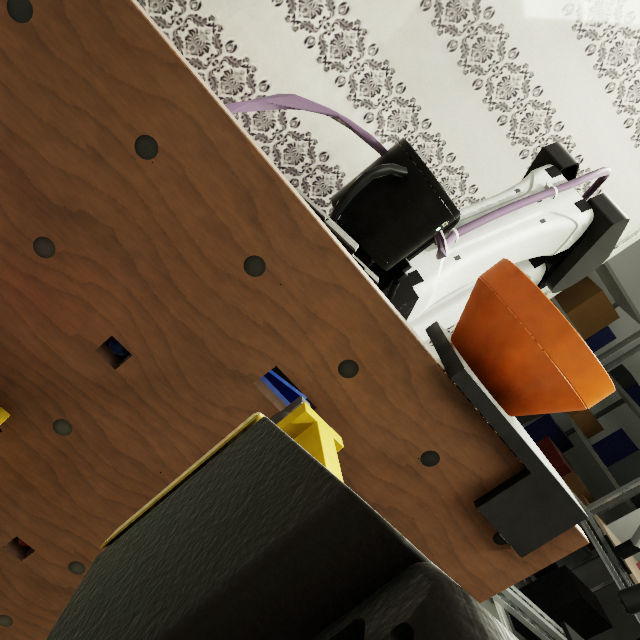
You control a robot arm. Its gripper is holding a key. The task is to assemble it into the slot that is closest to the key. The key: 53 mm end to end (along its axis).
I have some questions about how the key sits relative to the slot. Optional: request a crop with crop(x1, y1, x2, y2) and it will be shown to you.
crop(210, 310, 360, 460)
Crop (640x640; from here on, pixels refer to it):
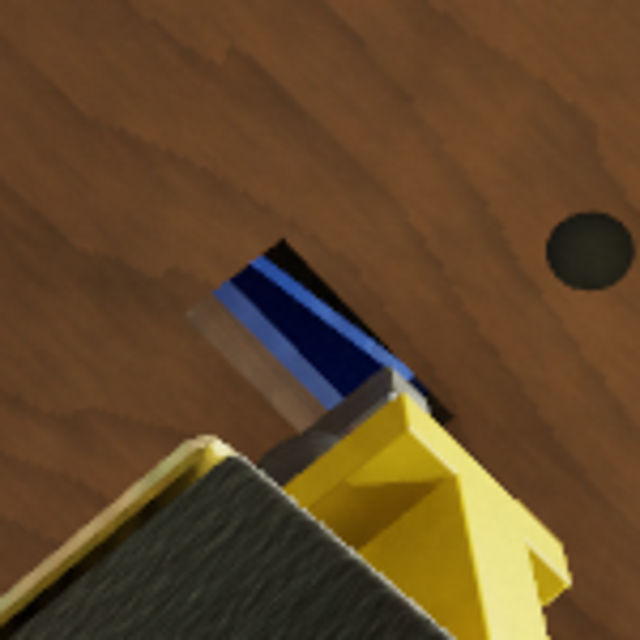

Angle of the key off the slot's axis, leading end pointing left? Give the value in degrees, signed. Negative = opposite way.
+7

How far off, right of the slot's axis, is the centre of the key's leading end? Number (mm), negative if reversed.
+0.4

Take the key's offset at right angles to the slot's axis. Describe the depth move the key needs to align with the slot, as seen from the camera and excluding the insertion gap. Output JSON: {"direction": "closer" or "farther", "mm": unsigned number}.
{"direction": "farther", "mm": 2.8}

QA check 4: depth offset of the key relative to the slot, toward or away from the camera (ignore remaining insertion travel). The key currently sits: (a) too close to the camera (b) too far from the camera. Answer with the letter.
a

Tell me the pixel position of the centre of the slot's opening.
[320, 365]

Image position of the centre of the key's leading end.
[311, 460]

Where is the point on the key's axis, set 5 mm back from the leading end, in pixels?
[315, 503]

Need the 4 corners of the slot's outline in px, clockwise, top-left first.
[186, 313], [282, 239], [452, 417], [356, 486]

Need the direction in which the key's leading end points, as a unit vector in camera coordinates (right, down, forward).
[-0.11, -0.36, 0.93]

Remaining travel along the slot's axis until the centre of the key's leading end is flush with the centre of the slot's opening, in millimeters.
16.6 mm

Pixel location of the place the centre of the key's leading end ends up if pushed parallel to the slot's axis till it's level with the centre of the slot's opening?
[331, 331]
